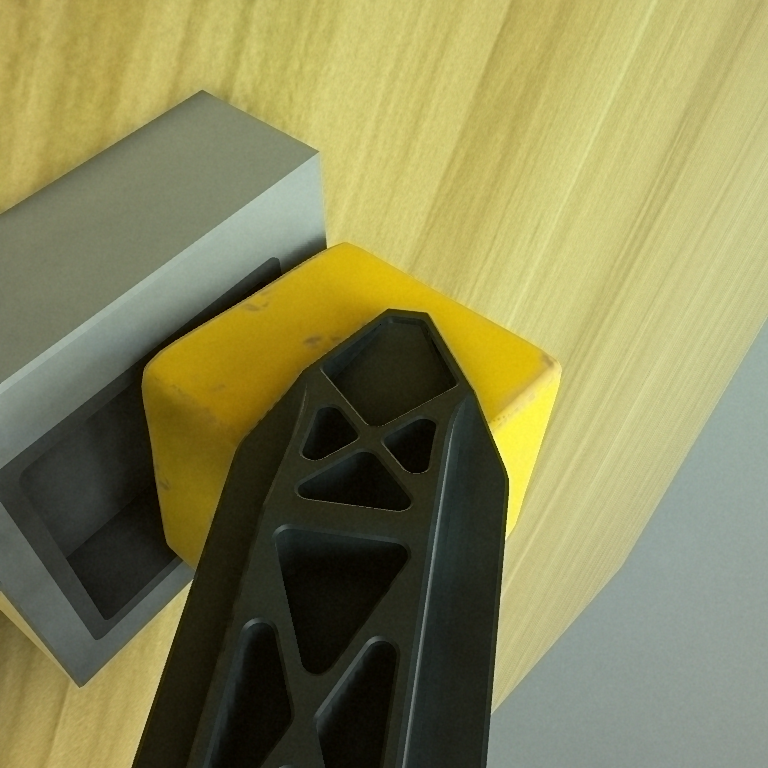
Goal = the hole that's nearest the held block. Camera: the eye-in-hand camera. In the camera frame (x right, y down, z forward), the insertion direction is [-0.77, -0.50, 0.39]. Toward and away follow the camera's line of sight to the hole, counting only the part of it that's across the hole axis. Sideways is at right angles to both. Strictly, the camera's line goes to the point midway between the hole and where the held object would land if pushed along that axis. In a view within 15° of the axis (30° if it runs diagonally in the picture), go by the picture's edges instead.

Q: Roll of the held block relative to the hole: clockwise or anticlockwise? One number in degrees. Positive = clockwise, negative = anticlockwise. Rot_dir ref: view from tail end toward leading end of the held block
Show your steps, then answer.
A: Across its leading end, its midline runs from (148, 464) to (339, 330)
Matched to the hole, that would run from (152, 476) to (339, 318)
So it's rolled about 8° clockwise
=> 8
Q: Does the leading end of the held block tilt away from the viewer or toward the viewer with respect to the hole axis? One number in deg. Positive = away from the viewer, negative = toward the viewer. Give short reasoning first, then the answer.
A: Leading end at (252, 391)
10 mm back along its center line: (298, 425)
If it were straight, that would be at (299, 424)
The difference has a component of 0.6 px toward the viewer
At about 2.97 px/mm, that's 0.6 / 2.97 = 0.2 mm
Its tail end leans asin(0.2 / 10) = 1° that way, so its leading end points away from the viewer
=> 1
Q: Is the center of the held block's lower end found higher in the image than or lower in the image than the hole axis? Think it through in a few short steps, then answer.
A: Leading end at (252, 391), hole at (182, 458)
Gap along the axis ≈ 3.4 mm
Pushed straight in, it lands at (236, 380)
Its miss has a component of 94.5 px toward the top of the picture
Scale that way ≈ 6.49 px/mm
Offset = 94.5 / 6.49 = 14.6 mm
=> higher
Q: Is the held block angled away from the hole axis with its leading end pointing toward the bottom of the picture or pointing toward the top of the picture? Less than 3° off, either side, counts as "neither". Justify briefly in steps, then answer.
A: Leading end at (252, 391)
10 mm back along its center line: (298, 425)
If it were straight, that would be at (299, 424)
The difference has a component of 0.7 px toward the bottom of the picture
At about 6.68 px/mm, that's 0.7 / 6.68 = 0.1 mm
Its tail end leans asin(0.1 / 10) = 1° that way, so its leading end points toward the top of the picture
=> neither
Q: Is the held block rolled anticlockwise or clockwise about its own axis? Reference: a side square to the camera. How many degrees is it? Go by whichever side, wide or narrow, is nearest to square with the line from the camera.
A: clockwise, 33°
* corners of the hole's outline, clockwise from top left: (14, 476), (266, 276), (293, 446), (106, 623)
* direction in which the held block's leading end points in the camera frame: [-0.76, -0.50, 0.41]
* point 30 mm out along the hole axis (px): (327, 570)
